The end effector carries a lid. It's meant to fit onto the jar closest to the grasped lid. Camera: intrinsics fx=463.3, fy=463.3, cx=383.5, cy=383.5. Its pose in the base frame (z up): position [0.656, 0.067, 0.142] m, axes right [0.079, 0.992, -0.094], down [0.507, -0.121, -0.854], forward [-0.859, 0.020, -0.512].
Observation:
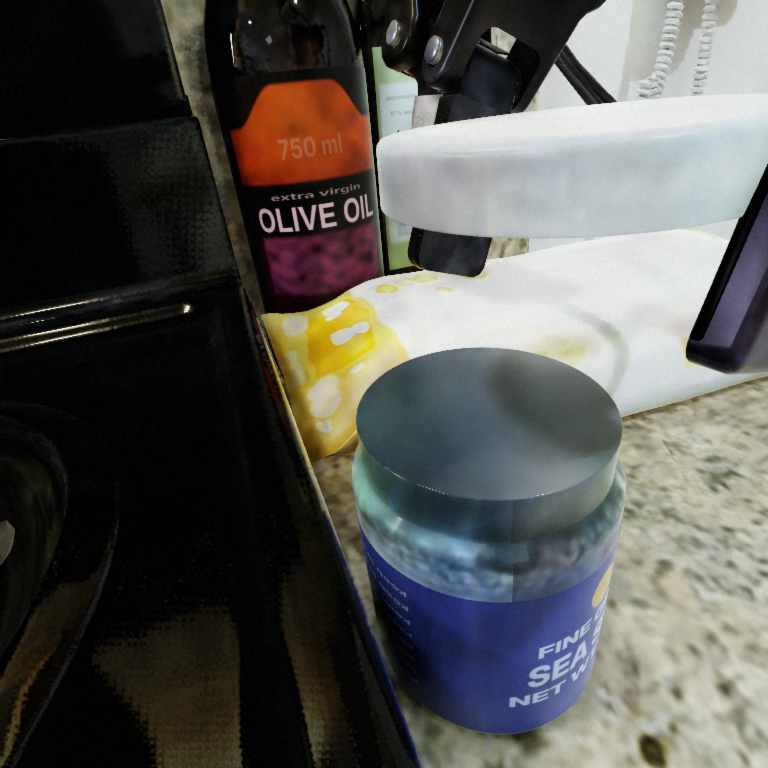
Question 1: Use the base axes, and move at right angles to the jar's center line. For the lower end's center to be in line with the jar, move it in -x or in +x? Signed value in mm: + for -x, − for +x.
-1
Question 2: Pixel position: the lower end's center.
[561, 188]
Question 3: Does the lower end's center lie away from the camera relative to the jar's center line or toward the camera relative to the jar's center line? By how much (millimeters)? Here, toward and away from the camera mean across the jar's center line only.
away, 5 mm
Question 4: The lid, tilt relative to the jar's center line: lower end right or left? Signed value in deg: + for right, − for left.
1
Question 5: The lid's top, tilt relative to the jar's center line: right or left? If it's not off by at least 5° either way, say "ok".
ok
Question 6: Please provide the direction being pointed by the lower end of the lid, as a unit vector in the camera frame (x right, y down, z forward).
[0.11, 0.85, 0.52]
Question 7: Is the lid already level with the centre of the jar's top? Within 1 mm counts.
no
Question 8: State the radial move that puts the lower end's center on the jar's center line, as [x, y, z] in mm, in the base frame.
[0.6, -14.1, 0.0]
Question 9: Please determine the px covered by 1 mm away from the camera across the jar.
2.5
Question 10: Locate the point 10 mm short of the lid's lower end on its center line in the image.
[567, 125]
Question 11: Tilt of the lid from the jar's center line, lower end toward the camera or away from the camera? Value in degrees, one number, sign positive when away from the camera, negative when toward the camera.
1
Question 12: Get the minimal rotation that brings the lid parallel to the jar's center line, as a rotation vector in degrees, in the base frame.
[-1, -1, 0]
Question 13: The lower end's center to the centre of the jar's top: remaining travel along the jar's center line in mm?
44 mm
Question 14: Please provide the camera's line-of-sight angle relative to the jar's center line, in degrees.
56°
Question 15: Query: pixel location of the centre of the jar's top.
[482, 403]
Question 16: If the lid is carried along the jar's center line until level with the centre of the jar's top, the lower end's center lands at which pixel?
[542, 395]
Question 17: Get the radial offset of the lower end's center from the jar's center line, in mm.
14 mm
